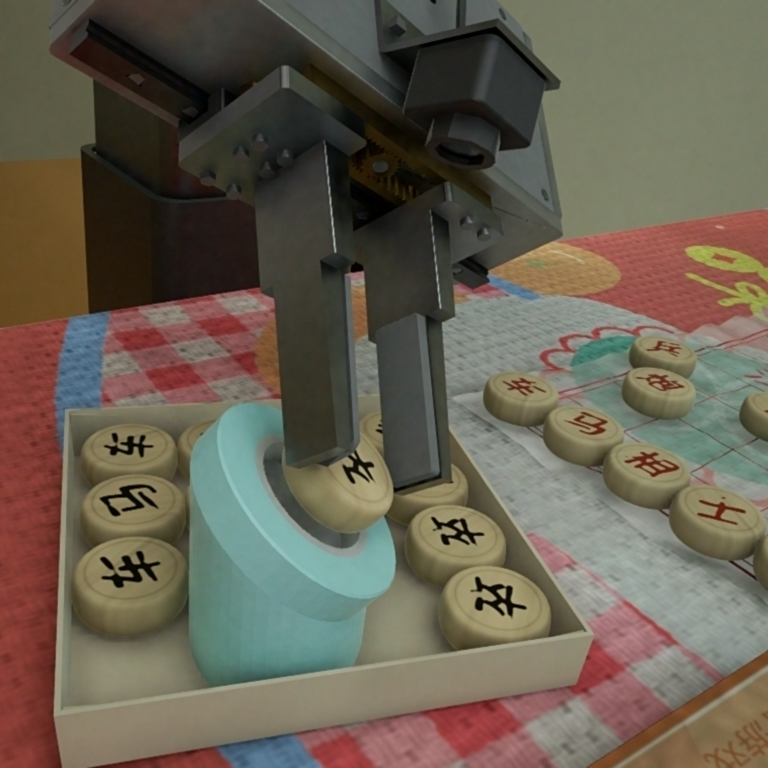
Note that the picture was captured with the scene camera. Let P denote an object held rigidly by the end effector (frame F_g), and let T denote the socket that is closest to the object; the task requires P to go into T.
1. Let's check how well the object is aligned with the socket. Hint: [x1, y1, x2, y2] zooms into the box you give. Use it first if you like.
[210, 410, 390, 590]
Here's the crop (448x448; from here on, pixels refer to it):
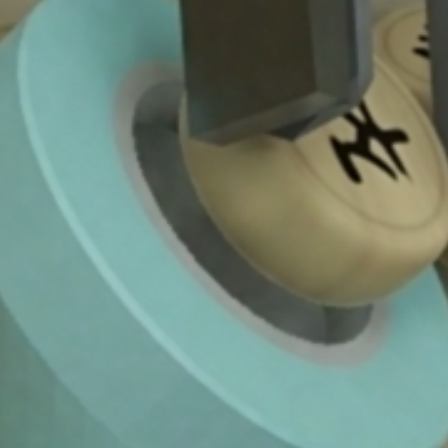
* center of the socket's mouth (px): (256, 208)
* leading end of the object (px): (280, 190)
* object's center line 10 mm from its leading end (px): (350, 133)
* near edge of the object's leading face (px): (218, 244)
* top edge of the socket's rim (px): (150, 86)
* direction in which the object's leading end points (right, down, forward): [-0.69, 0.59, 0.42]
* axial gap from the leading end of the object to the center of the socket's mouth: 1.5 mm
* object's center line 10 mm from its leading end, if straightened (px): (352, 127)
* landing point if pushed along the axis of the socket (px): (269, 200)
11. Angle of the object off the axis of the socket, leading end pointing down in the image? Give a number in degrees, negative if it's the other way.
-2
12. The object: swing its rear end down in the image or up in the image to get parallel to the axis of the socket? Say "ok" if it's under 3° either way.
ok
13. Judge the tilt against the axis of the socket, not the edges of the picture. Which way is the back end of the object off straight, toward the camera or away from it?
Toward the camera, by 7°.
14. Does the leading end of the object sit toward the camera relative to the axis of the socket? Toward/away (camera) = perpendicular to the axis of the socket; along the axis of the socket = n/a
no
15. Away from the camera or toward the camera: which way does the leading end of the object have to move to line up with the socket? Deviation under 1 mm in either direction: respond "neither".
toward
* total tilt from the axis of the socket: 7°
